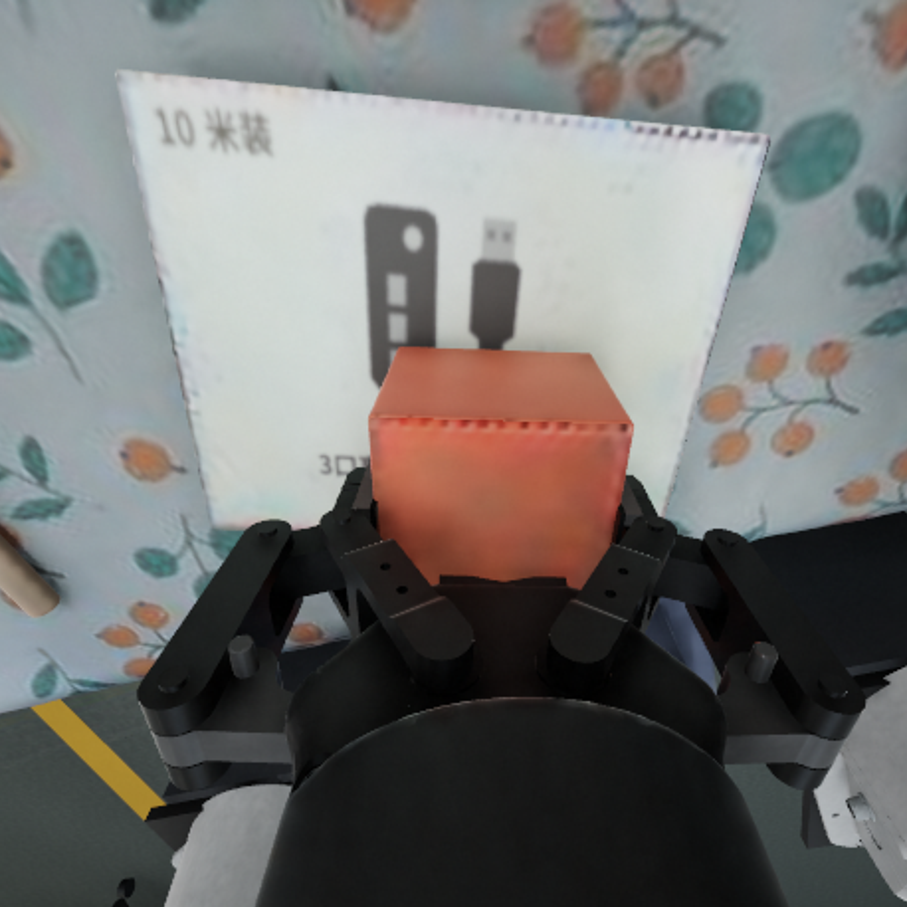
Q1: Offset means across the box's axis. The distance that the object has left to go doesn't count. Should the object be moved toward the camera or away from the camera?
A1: toward the camera

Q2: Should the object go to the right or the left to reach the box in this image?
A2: The left

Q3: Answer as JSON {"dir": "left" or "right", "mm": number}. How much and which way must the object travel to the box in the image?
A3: {"dir": "left", "mm": 18.6}

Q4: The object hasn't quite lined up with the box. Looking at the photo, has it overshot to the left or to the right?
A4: It has overshot to the right.

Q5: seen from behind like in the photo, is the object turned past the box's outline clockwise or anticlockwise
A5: anticlockwise
